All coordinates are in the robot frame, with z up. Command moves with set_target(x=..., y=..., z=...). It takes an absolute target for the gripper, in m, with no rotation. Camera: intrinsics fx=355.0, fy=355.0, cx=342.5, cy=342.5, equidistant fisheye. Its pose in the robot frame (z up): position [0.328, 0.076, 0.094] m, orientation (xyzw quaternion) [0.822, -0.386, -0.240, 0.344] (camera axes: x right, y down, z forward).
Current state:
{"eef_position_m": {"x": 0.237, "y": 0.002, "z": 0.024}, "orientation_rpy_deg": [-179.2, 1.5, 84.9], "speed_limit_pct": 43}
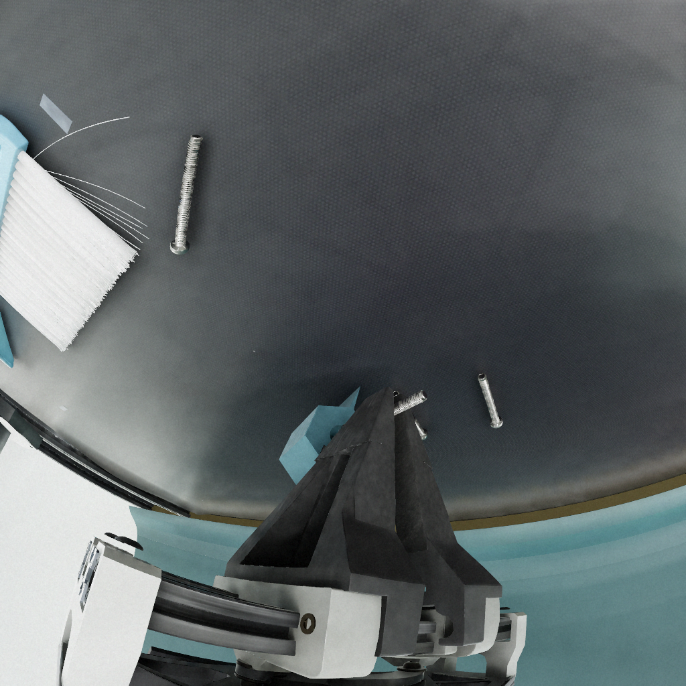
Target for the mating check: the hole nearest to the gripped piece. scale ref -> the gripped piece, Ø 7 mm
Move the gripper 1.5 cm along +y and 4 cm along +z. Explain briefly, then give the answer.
Now at {"x": 0.237, "y": 0.002, "z": 0.024}
Move by {"x": 0.000, "y": 0.015, "z": 0.040}
x: 0.237 + 0.000 = 0.237
y: 0.002 + 0.015 = 0.017
z: 0.024 + 0.040 = 0.064
Final answer: set_target(x=0.237, y=0.017, z=0.064)
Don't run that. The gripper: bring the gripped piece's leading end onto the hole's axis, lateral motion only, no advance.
set_target(x=0.237, y=0.002, z=0.024)
